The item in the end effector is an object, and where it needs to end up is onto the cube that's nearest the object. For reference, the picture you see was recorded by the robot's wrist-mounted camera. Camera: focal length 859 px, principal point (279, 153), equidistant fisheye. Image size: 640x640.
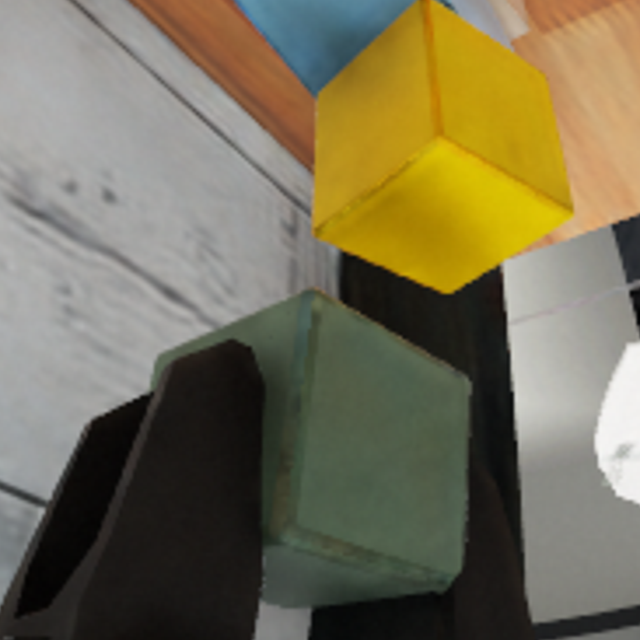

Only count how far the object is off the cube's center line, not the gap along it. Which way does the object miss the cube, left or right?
left
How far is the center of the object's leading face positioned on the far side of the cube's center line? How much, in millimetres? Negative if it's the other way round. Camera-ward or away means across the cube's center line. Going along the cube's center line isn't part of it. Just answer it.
-2.3
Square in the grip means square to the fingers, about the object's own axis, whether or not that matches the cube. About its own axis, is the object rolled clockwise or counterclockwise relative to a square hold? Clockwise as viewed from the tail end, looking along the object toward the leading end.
clockwise
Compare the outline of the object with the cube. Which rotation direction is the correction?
Counterclockwise
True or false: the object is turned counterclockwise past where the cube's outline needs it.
False
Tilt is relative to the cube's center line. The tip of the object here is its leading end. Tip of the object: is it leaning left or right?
Right.
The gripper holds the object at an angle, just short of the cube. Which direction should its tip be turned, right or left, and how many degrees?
Left, 4 degrees
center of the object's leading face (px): (311, 364)
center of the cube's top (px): (444, 229)
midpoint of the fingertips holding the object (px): (300, 431)
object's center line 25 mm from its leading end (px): (288, 552)
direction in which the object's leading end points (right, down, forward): [0.12, -0.76, 0.64]
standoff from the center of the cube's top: 22.3 mm
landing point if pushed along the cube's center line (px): (315, 223)
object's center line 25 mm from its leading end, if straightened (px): (304, 553)
